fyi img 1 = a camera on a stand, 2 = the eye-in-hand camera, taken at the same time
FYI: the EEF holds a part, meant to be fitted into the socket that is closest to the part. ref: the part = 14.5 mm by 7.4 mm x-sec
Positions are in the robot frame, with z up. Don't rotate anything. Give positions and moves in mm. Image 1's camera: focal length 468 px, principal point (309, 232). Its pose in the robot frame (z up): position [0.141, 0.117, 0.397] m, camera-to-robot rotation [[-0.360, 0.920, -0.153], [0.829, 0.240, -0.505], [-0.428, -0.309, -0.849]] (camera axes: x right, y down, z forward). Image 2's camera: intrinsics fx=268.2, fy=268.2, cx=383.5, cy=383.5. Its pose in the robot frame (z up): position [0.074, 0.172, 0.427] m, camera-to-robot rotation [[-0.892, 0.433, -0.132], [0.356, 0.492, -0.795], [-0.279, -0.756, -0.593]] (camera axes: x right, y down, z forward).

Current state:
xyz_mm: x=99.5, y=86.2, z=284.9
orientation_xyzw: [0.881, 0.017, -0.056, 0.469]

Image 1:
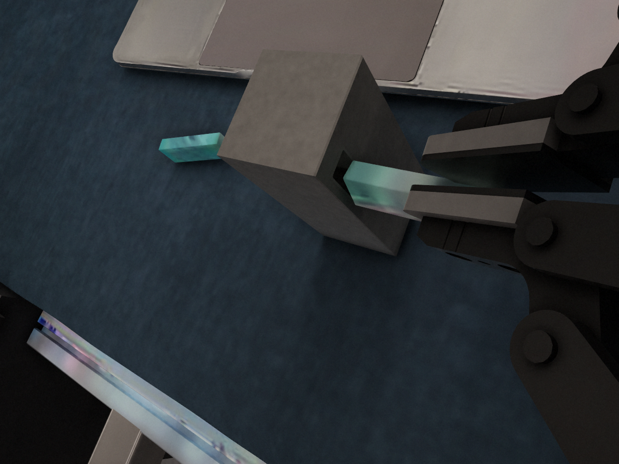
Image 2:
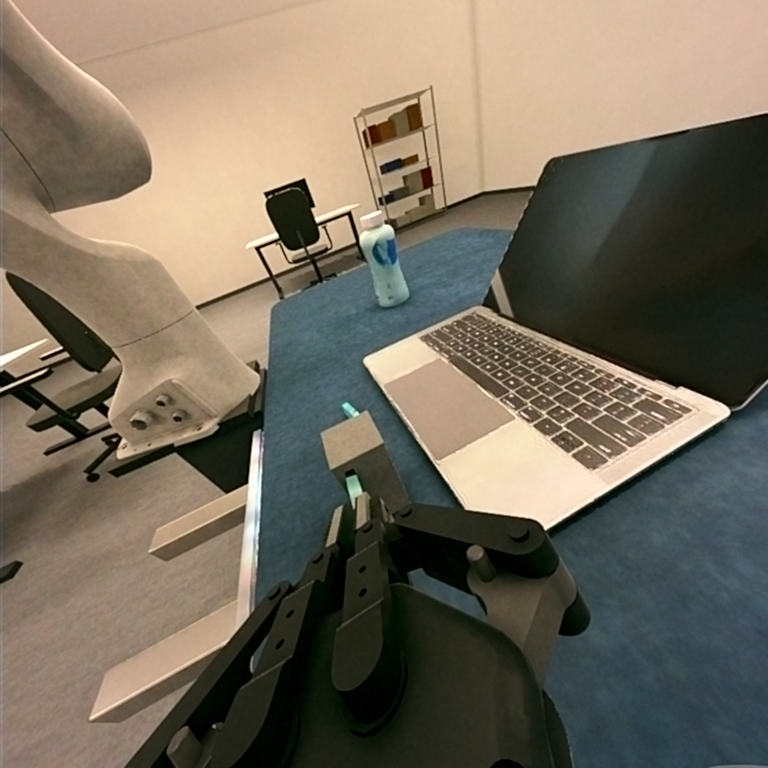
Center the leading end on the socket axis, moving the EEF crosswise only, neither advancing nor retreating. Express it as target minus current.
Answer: x=-0.9, y=0.0, z=4.3
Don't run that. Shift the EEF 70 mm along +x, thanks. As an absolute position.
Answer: x=169.5, y=86.2, z=284.9
